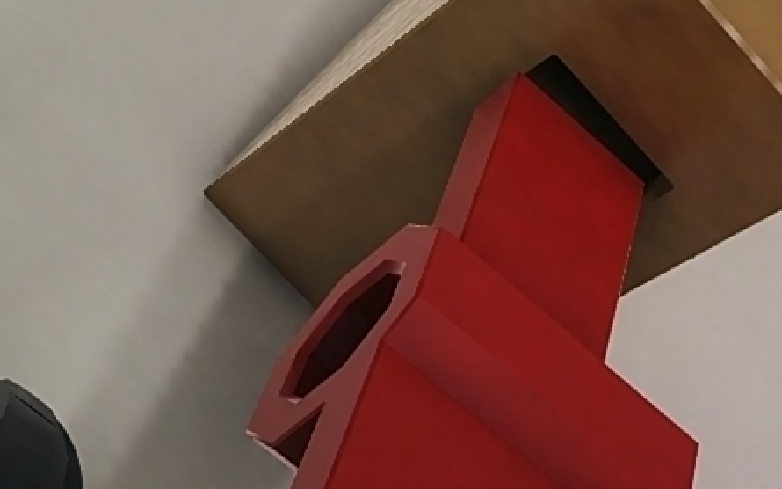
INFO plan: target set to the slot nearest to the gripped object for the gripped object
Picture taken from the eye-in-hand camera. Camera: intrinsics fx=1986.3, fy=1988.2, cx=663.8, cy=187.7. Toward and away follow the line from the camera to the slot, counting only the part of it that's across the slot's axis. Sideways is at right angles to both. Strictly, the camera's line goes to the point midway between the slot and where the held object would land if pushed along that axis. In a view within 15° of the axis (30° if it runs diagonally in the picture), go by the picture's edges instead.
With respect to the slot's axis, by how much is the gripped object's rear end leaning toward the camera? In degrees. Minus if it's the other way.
14

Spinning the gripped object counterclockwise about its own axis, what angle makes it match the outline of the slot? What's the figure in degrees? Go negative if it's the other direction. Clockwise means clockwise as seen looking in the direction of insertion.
-1

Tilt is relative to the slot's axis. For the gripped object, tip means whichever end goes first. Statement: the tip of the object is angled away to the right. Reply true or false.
false

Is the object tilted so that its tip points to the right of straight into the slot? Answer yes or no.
no

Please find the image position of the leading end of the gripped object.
(561, 145)

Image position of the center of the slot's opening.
(592, 136)

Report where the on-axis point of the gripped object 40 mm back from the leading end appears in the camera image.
(487, 395)

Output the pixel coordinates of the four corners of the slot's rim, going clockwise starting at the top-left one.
(509, 84), (554, 52), (676, 187), (628, 215)

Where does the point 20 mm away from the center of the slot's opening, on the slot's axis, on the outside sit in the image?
(502, 251)

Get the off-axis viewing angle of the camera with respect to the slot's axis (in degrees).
45 degrees

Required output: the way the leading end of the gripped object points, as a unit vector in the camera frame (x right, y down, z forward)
[0.12, -0.56, 0.82]

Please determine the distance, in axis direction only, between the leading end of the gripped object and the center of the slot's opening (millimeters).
3.5 mm

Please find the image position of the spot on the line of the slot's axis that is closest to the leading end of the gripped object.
(577, 155)

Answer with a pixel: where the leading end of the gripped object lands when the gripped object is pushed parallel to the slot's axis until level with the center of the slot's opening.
(575, 127)

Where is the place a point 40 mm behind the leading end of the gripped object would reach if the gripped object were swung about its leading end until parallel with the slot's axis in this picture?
(359, 400)
